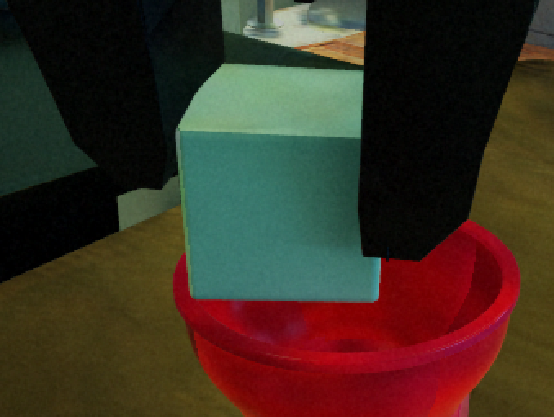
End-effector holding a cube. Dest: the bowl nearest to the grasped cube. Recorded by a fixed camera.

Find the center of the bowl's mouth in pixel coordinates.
(352, 266)
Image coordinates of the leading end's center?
(294, 258)
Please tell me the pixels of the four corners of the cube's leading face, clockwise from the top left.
(220, 215), (382, 220), (378, 306), (188, 303)
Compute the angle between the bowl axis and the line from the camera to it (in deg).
61°
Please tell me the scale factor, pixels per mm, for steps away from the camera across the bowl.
3.5
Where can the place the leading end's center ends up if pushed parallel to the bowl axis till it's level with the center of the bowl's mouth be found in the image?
(295, 274)
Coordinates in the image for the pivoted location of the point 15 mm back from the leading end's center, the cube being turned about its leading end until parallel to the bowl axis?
(291, 155)
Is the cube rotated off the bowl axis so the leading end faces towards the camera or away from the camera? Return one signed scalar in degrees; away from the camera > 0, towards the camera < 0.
1
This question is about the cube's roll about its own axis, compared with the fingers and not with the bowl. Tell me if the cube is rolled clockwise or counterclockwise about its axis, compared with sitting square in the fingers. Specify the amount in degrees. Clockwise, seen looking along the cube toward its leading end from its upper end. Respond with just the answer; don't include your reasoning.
Counterclockwise, 8°
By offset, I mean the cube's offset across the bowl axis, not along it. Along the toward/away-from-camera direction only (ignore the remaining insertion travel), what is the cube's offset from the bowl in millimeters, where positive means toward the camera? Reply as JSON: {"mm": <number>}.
{"mm": 1.8}
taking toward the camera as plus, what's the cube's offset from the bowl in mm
+1.8 mm
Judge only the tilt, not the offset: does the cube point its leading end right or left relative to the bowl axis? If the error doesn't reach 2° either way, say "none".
none
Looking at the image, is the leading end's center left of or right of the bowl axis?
Left
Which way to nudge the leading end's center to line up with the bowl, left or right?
Right
